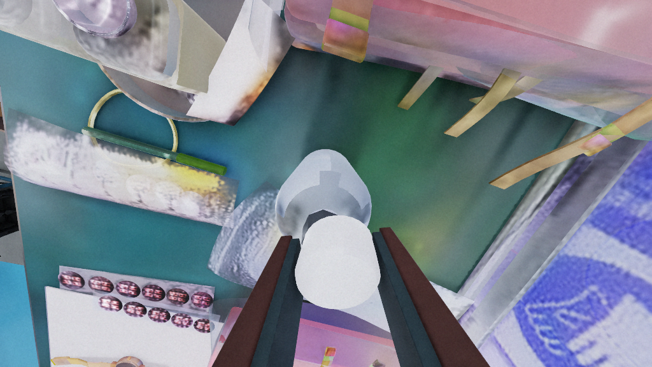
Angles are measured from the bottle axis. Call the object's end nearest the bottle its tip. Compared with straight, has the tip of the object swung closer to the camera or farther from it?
closer
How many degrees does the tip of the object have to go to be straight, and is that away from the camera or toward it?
5°, away from the camera
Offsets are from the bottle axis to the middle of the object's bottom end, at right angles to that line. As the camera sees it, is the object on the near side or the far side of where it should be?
the near side
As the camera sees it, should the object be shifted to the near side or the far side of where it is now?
the far side
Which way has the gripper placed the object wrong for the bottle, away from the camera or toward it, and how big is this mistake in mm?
Toward the camera, 11.9 mm.
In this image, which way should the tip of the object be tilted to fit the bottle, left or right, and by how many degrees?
Left, 5 degrees
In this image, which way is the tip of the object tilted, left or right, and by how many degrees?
Right, 5 degrees
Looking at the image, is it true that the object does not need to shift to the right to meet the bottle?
Yes
